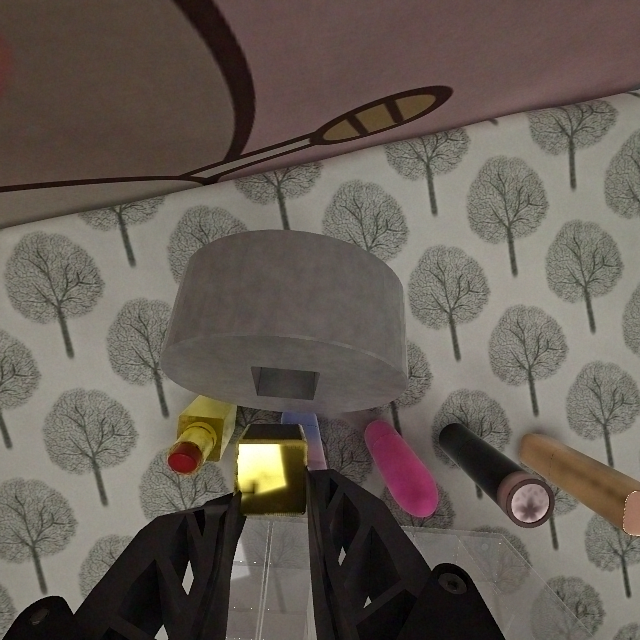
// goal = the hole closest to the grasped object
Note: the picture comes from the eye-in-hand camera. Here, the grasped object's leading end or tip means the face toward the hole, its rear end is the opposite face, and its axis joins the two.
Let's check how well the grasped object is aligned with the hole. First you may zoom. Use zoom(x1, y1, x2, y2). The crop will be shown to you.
zoom(180, 350, 370, 540)
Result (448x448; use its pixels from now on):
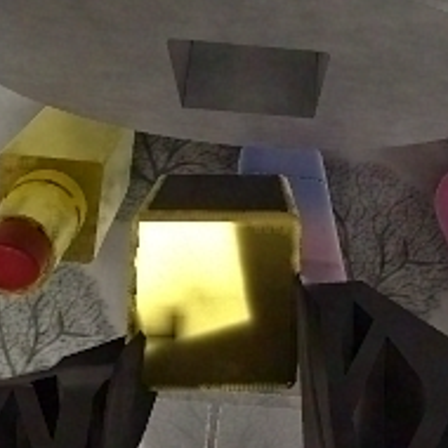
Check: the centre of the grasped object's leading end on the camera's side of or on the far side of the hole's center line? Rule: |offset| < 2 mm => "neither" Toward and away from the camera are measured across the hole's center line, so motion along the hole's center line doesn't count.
neither
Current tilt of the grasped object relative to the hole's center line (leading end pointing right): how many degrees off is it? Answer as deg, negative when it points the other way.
-4
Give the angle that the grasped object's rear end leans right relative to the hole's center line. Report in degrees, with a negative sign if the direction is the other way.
+4
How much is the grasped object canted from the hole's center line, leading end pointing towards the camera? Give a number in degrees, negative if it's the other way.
+19
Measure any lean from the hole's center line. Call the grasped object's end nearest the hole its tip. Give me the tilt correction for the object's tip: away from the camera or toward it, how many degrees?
Away from the camera, 19°
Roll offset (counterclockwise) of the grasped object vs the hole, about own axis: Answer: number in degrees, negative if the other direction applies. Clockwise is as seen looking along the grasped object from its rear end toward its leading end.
-2
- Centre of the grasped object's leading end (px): x=221, y=190
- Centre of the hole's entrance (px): x=248, y=83
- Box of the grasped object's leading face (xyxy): [131, 173, 301, 213]
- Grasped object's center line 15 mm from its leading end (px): x=216, y=299
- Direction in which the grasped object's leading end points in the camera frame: [0.03, -0.99, 0.13]
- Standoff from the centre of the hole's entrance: 16 mm
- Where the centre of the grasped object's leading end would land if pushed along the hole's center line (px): x=233, y=81
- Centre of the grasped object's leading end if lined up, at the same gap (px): x=236, y=192
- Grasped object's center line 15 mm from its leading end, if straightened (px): x=208, y=303
